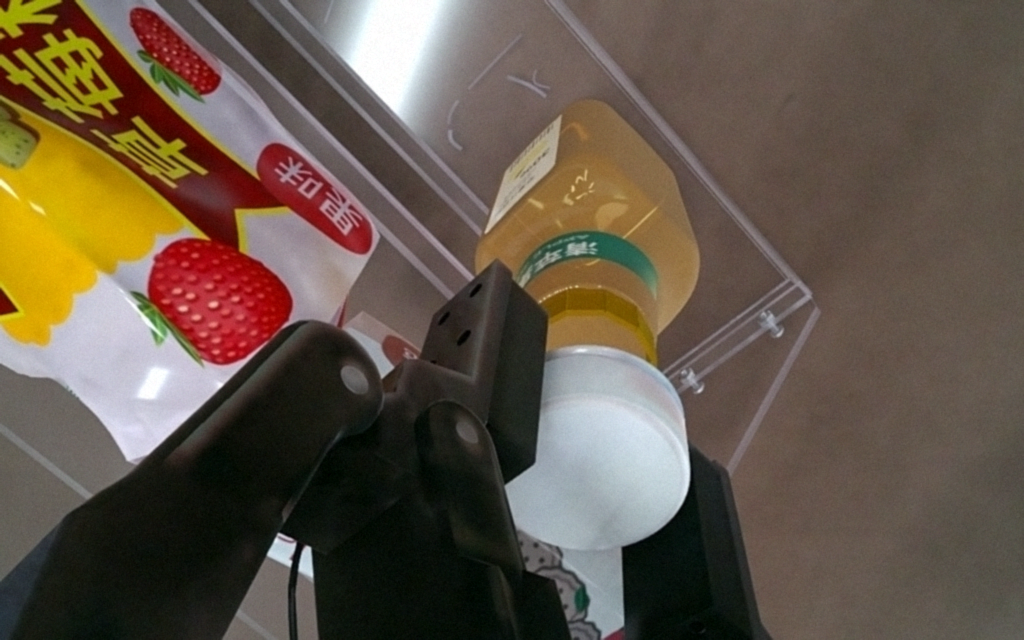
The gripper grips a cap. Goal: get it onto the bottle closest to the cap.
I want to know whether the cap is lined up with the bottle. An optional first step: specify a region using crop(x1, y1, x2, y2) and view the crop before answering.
crop(380, 240, 710, 570)
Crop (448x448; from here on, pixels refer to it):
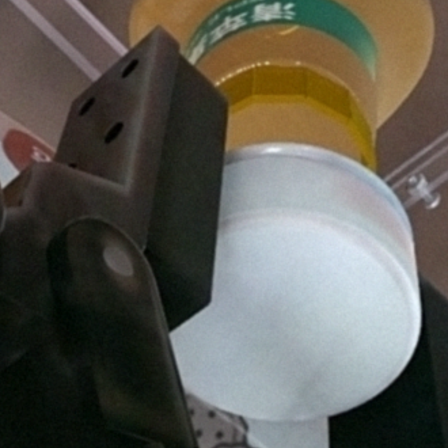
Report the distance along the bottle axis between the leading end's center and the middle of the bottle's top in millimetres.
21.8 mm
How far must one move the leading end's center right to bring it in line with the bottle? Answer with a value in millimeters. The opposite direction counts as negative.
-0.5
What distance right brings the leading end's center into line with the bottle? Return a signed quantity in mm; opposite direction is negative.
-0.5
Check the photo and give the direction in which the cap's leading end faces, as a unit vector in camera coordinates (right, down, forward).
[0.09, -0.51, 0.85]
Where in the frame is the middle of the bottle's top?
[278, 182]
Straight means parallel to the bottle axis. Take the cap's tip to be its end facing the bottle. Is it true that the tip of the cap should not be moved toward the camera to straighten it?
Yes
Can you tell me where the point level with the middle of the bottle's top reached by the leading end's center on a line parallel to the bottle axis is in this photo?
[281, 181]
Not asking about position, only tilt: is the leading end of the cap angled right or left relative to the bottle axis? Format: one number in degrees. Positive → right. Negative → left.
0.3
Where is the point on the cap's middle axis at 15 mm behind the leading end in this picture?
[280, 317]
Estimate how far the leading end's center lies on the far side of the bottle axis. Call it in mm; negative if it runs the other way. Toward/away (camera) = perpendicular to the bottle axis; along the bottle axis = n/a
-0.3
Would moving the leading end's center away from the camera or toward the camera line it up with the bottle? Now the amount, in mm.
Away, 0.3 mm
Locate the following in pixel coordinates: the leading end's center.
[281, 250]
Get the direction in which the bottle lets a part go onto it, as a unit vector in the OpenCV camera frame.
[0.09, -0.42, 0.90]
